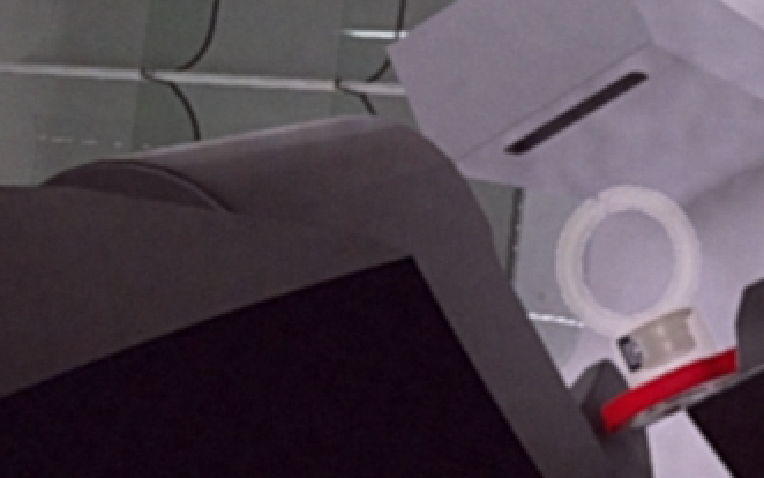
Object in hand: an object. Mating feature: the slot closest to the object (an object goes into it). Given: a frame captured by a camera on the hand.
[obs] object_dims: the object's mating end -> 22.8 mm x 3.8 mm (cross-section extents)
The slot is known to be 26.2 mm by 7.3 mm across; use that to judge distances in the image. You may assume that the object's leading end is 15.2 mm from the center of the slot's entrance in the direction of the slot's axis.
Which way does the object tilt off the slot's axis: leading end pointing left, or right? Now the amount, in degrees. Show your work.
Leading end at [597, 196]
30 mm back along its center line: [677, 374]
If it were straight, that would be at [679, 373]
The difference has a component of 1.7 px left
At about 6.78 px/mm, that's 1.7 / 6.78 = 0.3 mm
Its rear end leans asin(0.3 / 30) = 1° that way, so its leading end points right
So: right, 1 deg
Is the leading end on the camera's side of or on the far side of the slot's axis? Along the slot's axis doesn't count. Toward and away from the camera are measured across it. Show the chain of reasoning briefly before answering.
Leading end at [597, 196], slot at [575, 114]
Gap along the axis ≈ 15.2 mm
Pushed straight in, it lands at [558, 110]
Its miss has a component of 10.2 px towards the camera
Scale that way ≈ 2.08 px/mm
Offset = 10.2 / 2.08 = 4.9 mm
So: camera's side
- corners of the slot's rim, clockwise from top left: [499, 151], [634, 68], [652, 76], [520, 156]
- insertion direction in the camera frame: [-0.41, -0.87, 0.26]
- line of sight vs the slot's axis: 71 deg
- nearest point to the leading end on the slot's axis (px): [614, 197]
